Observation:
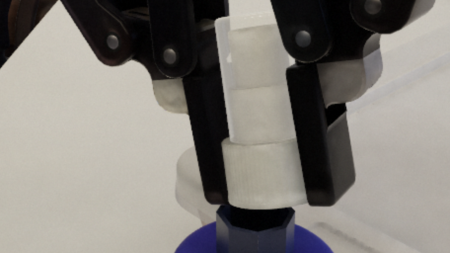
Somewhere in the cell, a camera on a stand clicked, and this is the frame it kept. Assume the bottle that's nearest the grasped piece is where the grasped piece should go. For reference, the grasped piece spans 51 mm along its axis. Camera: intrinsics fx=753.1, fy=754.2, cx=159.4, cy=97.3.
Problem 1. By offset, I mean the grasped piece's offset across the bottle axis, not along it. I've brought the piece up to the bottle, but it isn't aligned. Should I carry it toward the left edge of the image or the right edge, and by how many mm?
The left edge, 6.3 mm
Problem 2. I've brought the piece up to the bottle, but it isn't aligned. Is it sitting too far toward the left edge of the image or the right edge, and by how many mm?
The right edge, 6.3 mm
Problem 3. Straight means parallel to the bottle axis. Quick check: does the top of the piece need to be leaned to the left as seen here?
No.
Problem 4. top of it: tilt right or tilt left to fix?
right
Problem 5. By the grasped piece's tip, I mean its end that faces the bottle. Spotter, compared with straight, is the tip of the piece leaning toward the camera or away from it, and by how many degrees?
Toward the camera, 19°
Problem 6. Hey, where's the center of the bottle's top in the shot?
[255, 211]
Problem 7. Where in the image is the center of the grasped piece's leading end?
[278, 195]
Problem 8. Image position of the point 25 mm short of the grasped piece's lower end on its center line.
[266, 107]
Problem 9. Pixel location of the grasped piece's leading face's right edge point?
[328, 190]
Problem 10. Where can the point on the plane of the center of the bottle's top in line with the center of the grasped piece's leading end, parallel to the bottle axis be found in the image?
[277, 211]
